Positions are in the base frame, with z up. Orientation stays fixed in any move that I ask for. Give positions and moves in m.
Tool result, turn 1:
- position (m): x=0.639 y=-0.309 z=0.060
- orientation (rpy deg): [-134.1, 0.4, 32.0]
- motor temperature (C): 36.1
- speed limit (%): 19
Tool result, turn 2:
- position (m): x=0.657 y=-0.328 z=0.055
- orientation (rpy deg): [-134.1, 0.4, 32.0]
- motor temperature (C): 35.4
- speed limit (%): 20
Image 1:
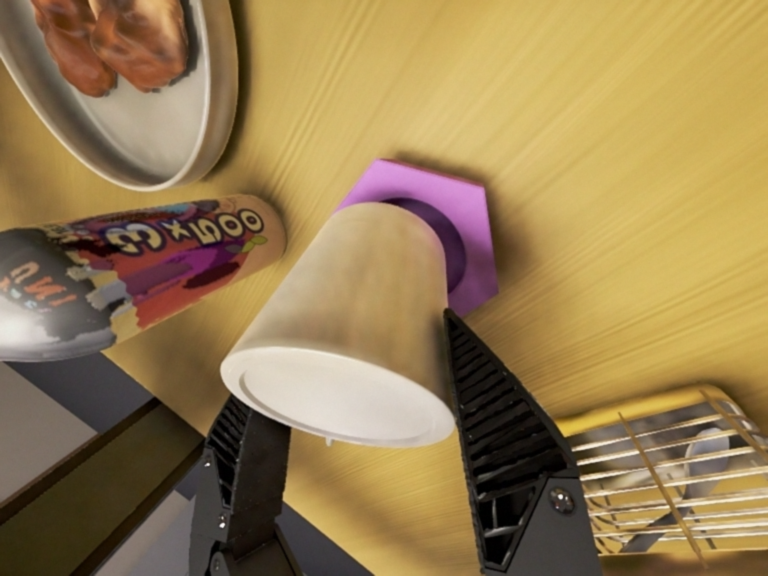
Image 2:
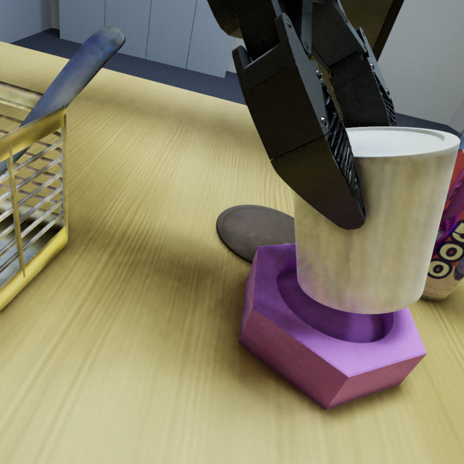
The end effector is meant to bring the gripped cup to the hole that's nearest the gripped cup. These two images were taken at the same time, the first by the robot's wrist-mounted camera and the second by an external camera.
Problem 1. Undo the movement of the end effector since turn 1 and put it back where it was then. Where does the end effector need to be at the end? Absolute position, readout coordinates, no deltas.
x=0.639 y=-0.309 z=0.060
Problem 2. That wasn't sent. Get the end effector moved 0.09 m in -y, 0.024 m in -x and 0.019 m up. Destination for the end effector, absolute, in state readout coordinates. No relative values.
x=0.633 y=-0.418 z=0.074
